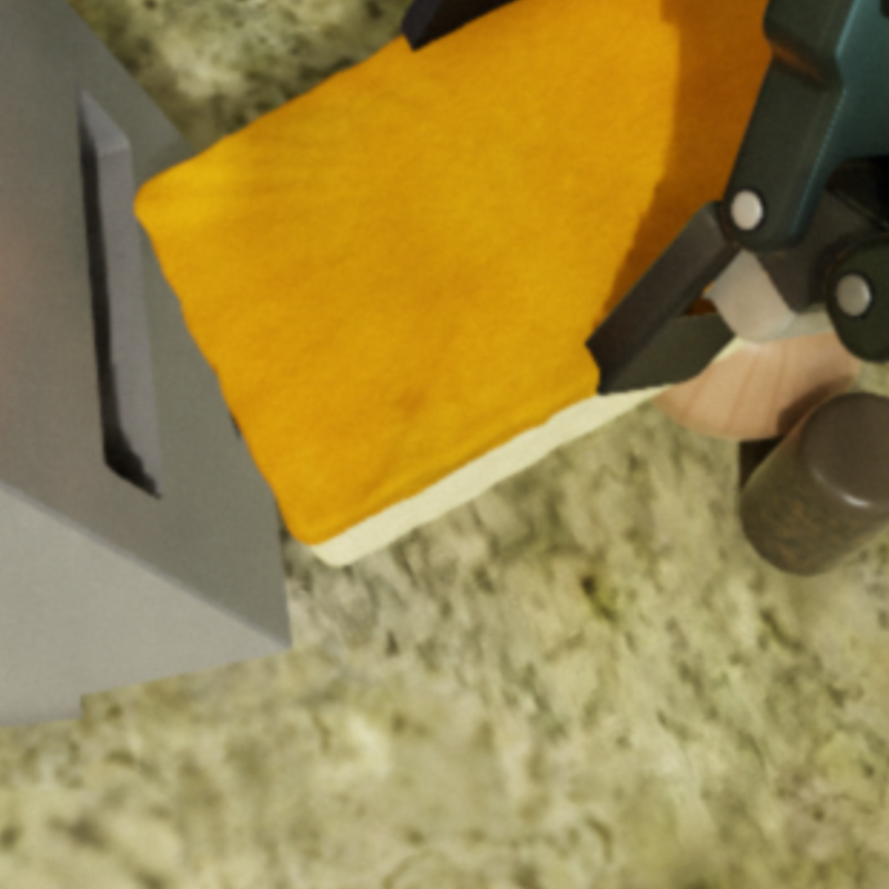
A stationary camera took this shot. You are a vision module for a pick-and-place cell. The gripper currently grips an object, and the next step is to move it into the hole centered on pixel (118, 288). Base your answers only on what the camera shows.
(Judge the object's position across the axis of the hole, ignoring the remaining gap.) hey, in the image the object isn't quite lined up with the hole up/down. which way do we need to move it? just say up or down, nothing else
up

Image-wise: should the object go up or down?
Up

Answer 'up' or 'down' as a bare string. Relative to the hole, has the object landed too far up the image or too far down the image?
down

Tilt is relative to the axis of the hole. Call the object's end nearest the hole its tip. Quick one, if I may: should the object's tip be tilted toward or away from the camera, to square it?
Away

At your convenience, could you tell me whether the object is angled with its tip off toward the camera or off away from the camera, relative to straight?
Toward

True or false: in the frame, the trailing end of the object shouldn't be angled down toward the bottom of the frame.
False

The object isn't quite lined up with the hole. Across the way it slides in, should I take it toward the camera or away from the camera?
away
